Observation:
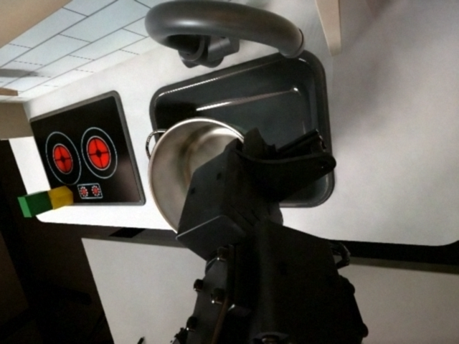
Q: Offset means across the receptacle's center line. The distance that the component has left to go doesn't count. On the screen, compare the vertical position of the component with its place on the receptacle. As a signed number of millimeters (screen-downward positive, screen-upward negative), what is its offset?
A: +30.9 mm

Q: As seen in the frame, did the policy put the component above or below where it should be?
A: Below

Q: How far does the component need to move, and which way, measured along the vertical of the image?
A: 30.9 mm toward the top

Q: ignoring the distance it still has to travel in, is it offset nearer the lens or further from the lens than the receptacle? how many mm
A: nearer the lens, 8.2 mm

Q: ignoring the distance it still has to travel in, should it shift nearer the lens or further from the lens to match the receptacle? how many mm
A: further from the lens, 8.2 mm

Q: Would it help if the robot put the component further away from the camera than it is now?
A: Yes

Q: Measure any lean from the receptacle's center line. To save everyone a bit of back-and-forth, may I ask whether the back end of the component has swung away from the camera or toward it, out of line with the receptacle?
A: Toward

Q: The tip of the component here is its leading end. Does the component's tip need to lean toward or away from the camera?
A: It needs to lean toward the camera.
